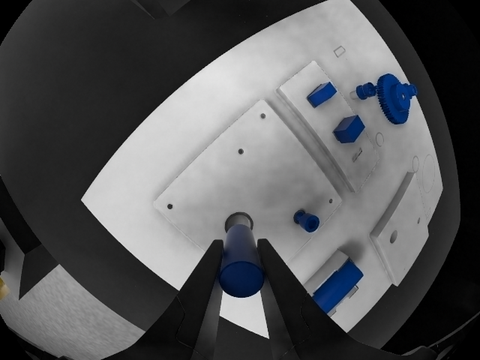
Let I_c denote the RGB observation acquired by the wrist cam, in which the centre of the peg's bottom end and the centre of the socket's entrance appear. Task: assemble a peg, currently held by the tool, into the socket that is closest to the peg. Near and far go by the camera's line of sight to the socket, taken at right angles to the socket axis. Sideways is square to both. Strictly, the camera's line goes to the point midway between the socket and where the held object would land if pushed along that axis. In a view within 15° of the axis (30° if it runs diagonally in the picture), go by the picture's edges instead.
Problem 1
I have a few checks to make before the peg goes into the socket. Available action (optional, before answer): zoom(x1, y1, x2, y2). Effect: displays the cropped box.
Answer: zoom(190, 190, 310, 310)
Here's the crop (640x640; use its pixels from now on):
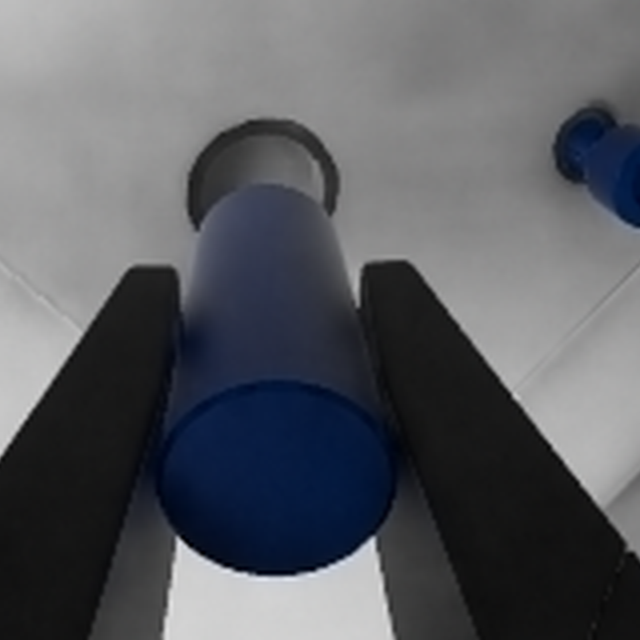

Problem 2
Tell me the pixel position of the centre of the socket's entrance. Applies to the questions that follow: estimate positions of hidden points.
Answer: (263, 194)

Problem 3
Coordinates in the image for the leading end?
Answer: (267, 251)

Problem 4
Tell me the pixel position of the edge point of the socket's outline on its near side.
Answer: (236, 141)

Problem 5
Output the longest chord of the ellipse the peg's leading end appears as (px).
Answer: 145

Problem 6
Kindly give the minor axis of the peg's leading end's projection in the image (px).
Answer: 134

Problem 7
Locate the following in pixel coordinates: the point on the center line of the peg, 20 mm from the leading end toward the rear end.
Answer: (270, 321)

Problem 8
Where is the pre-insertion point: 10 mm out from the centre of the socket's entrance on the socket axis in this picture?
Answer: (278, 220)

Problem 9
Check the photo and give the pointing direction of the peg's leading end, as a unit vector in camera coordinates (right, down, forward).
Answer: [-0.01, -0.04, 1.00]

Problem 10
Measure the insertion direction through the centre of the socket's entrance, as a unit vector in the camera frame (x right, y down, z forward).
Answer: [-0.19, -0.11, 0.98]

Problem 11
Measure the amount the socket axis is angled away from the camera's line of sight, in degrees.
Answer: 23

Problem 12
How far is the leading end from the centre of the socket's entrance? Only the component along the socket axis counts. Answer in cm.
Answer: 2.47 cm

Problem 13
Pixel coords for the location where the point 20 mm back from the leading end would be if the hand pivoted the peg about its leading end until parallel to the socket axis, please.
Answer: (308, 333)

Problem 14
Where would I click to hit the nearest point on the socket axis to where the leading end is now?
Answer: (304, 267)

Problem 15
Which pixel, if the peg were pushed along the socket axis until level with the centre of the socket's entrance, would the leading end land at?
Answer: (232, 180)

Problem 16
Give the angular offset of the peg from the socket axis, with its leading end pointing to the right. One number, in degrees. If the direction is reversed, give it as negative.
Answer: 7

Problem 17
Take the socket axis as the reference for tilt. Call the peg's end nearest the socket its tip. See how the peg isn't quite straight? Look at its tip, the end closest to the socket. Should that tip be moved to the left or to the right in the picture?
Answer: Left

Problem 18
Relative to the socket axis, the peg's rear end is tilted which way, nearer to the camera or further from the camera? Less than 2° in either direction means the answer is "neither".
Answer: nearer

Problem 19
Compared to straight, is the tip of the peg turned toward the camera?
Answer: No

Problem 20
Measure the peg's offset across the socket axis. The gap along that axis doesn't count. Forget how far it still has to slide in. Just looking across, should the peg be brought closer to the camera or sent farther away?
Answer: farther away

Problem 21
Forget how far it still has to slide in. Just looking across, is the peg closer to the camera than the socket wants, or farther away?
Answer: closer
